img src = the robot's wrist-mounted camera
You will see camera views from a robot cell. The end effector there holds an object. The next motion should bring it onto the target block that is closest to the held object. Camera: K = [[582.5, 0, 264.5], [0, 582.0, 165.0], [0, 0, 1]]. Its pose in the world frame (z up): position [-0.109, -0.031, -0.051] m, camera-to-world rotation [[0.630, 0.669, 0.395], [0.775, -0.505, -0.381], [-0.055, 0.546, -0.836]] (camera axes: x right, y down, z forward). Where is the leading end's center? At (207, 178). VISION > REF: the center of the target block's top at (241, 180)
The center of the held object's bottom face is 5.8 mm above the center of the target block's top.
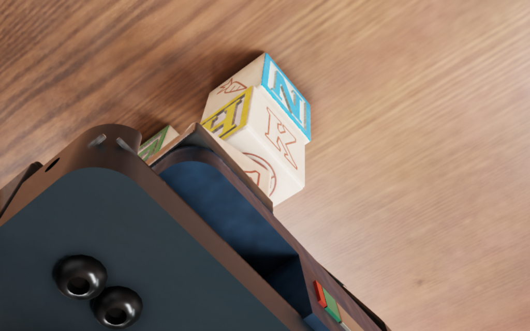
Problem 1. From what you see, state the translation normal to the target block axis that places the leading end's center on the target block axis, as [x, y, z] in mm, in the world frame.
[10.0, 5.1, 0.0]
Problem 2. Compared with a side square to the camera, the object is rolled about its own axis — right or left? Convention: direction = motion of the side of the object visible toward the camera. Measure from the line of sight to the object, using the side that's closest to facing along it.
Right
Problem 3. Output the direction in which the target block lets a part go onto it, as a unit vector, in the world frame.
[0.00, 0.00, -1.00]
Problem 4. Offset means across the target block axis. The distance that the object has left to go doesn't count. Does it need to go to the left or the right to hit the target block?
right
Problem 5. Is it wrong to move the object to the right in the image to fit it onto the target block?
No
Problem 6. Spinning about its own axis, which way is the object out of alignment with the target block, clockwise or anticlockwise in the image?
It's out anticlockwise.
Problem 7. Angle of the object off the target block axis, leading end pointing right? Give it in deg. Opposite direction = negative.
+1
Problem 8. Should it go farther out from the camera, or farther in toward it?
Farther out from the camera, 2.4 mm.
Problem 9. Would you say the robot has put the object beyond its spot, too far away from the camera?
No
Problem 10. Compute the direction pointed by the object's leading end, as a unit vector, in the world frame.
[0.01, 0.01, -1.00]
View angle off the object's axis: 35 degrees
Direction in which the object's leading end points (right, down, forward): [0.07, -0.54, 0.84]
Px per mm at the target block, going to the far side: 2.5
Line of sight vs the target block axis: 35 degrees
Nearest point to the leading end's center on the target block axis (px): (240, 190)
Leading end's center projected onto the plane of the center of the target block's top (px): (209, 167)
